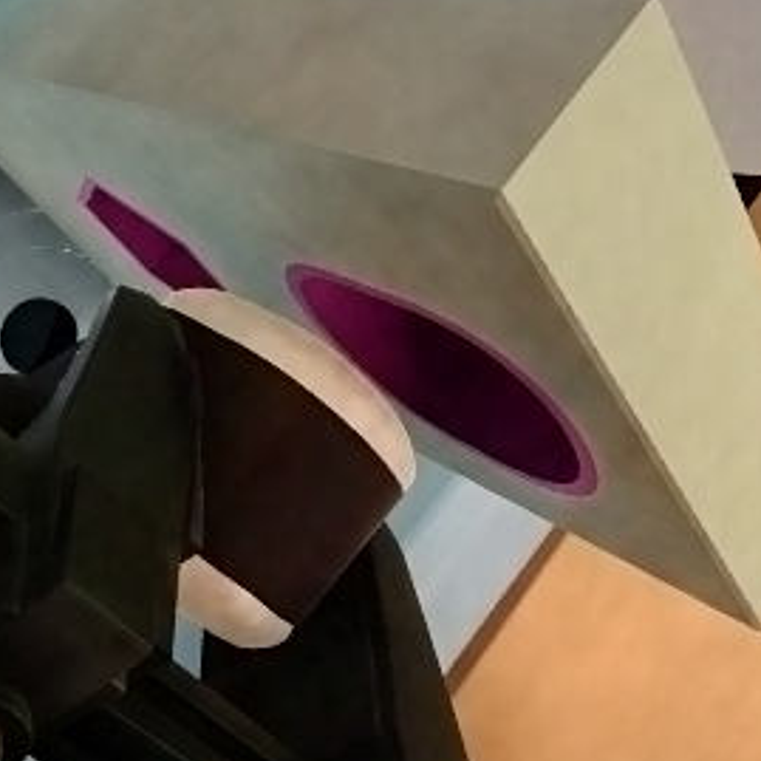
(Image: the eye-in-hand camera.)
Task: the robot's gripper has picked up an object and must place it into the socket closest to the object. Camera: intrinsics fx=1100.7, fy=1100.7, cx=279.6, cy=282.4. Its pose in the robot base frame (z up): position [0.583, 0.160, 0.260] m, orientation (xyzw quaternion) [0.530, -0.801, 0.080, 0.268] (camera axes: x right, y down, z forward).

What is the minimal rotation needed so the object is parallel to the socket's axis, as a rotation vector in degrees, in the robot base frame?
[0, 0, -1]
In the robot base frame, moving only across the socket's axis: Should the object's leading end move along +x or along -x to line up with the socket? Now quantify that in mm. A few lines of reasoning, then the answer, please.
Move right ≈ 14.3 mm, along [-0.73, -0.33, 0.60]
Move farther from the camera ≈ 2.7 mm, along [-0.54, -0.24, -0.80]
x: 14.3 × -0.73 + 2.7 × -0.54 = -11.9 mm
Final answer: 11.9 mm -x
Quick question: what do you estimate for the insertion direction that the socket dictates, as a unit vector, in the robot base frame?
[0.40, -0.91, 0.00]
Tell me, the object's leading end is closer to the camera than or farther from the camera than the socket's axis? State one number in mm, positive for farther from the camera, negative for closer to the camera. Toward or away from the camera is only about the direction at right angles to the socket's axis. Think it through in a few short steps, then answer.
Leading end at (312, 358), socket at (437, 381)
Gap along the axis ≈ 8.3 mm
Pushed straight in, it lands at (351, 308)
Its miss has a component of 5.4 px closer to the camera
Scale that way ≈ 2.02 px/mm
Offset = 5.4 / 2.02 = 2.7 mm
Final answer: -2.7
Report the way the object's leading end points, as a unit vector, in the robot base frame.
[0.42, -0.91, 0.00]
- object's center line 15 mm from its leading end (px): (238, 453)
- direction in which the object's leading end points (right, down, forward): [0.61, -0.76, 0.23]
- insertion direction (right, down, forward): [0.62, -0.75, 0.24]
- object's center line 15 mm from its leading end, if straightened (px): (237, 452)
